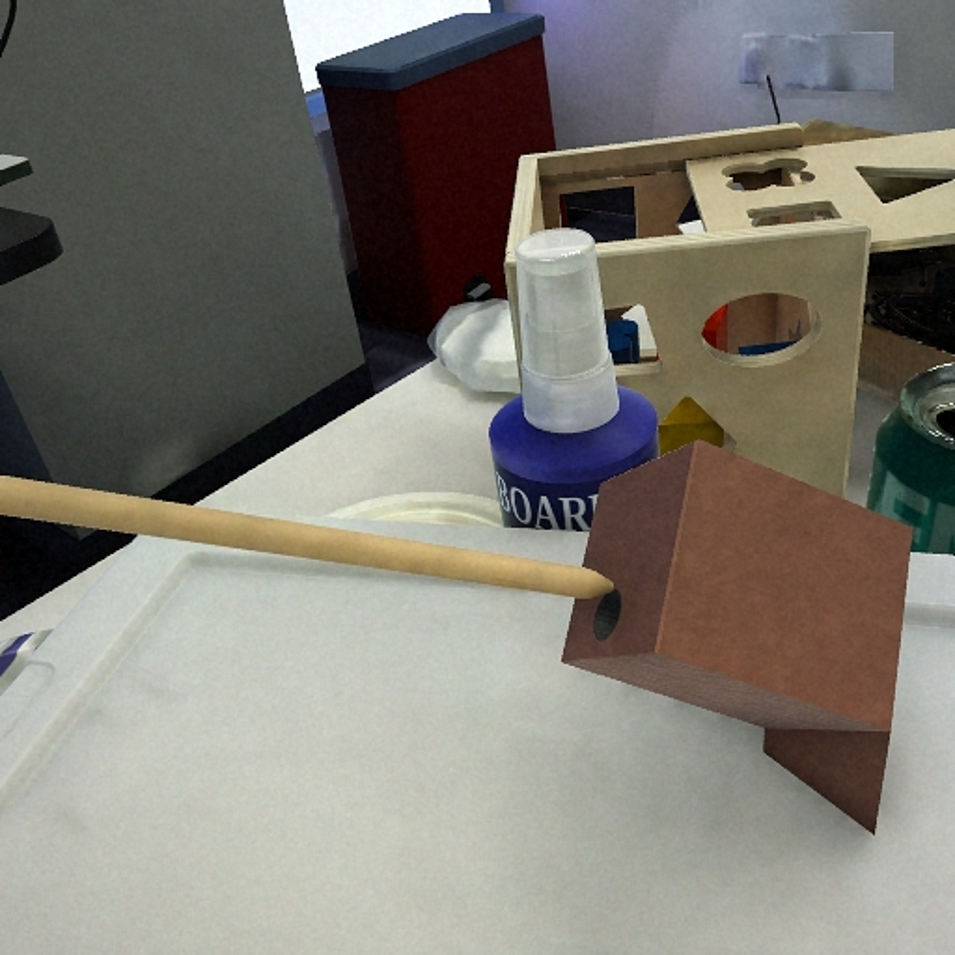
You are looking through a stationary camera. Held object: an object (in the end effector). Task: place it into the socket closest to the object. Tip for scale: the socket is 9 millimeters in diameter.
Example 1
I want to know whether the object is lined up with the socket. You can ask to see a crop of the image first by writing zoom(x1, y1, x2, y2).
zoom(480, 480, 680, 680)
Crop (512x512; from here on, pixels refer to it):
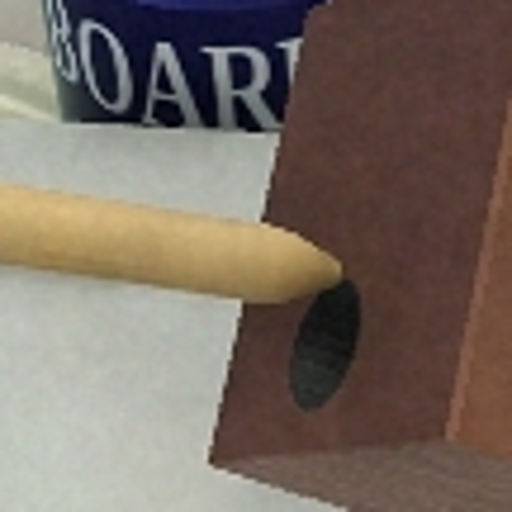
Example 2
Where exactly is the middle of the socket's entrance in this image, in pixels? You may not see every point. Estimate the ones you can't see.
[325, 343]
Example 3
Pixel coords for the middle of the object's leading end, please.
[335, 274]
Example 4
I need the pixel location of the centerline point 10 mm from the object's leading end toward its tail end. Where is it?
[208, 254]
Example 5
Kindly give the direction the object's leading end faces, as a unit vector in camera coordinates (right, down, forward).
[0.94, 0.17, 0.30]
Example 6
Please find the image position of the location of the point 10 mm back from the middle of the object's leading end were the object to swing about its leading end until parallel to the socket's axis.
[213, 231]
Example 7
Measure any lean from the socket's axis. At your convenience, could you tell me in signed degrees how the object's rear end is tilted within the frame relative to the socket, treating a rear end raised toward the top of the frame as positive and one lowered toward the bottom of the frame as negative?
-9.7°
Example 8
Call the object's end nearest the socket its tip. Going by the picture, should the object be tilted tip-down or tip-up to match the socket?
tip-down
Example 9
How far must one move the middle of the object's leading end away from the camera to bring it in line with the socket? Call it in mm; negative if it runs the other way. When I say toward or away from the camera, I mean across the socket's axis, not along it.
0.7
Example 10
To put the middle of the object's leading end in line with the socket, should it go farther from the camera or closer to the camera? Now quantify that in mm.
0.7 mm farther
